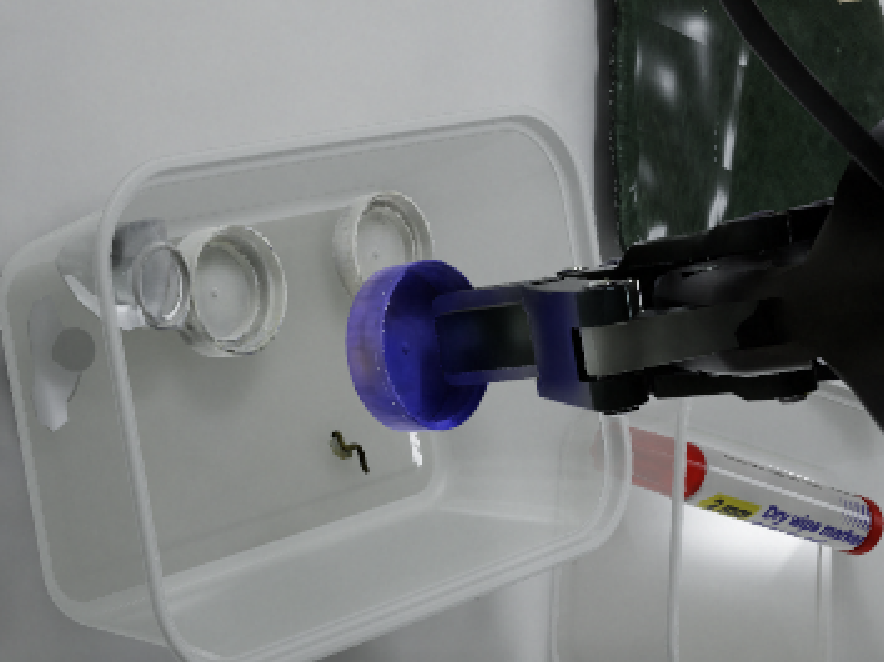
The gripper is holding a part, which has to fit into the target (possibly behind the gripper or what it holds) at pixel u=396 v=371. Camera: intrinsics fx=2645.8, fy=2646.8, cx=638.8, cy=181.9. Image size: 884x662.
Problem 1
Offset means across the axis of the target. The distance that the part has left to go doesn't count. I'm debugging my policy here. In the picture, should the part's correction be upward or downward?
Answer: Downward
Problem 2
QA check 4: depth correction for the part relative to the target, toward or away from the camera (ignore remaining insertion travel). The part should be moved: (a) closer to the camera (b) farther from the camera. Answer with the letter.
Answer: b
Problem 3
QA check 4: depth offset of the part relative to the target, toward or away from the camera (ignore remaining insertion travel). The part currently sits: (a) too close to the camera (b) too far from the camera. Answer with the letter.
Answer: a
